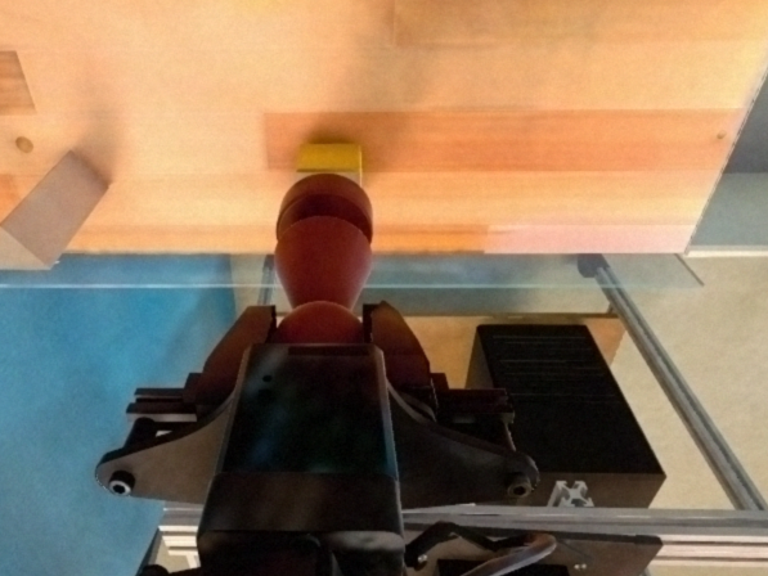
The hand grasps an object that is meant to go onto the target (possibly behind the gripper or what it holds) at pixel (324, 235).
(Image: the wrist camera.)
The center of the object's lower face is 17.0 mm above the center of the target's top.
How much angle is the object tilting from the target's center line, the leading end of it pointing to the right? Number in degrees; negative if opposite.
-1
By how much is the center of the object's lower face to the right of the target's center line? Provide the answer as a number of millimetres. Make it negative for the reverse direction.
0.2
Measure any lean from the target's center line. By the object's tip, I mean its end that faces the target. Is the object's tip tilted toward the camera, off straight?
No.
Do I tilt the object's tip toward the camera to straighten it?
Yes.
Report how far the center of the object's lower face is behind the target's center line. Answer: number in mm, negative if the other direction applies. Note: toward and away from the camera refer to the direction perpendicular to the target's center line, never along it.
0.2
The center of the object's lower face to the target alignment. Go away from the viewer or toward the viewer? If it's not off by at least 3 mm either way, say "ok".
ok
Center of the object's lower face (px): (323, 258)
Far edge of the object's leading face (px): (321, 298)
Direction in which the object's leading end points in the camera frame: [0.02, -0.59, 0.81]
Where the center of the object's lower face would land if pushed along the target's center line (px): (324, 236)
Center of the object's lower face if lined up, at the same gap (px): (322, 258)
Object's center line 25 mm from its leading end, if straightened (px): (321, 297)
